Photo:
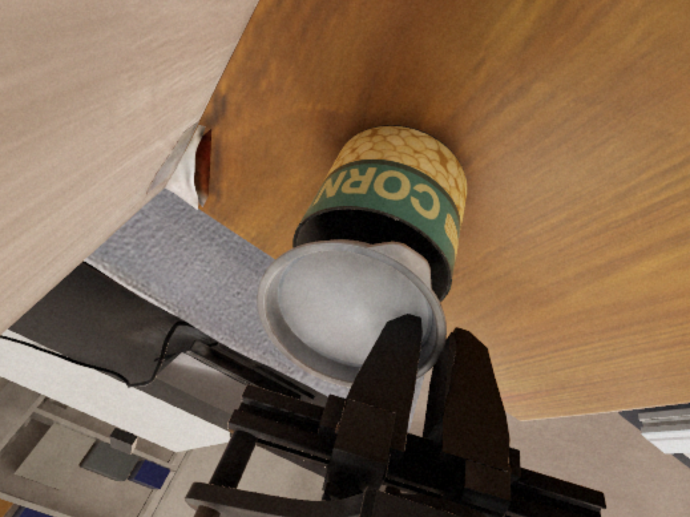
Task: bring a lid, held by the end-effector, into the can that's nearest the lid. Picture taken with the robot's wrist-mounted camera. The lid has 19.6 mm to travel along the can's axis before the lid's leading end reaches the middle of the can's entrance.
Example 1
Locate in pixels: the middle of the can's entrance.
(369, 268)

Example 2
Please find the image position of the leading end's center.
(354, 308)

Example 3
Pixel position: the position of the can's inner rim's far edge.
(355, 306)

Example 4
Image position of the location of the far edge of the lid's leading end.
(336, 359)

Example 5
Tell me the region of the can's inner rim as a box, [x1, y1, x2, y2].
[296, 209, 448, 313]

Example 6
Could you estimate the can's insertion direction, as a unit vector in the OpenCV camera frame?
[0.25, -0.70, 0.67]

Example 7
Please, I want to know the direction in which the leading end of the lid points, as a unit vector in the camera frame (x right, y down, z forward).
[0.19, -0.50, 0.84]

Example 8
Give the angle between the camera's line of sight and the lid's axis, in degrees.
44 degrees

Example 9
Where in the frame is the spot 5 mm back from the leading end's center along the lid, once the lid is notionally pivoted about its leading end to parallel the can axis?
(350, 320)

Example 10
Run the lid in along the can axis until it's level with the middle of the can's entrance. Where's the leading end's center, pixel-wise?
(369, 267)

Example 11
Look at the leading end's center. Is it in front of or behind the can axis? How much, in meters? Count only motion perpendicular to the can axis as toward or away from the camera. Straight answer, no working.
0.000 m

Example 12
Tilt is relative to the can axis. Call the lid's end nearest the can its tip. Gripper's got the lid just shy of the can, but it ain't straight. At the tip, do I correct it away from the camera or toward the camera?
Toward

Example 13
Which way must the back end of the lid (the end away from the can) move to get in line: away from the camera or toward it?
Away from the camera
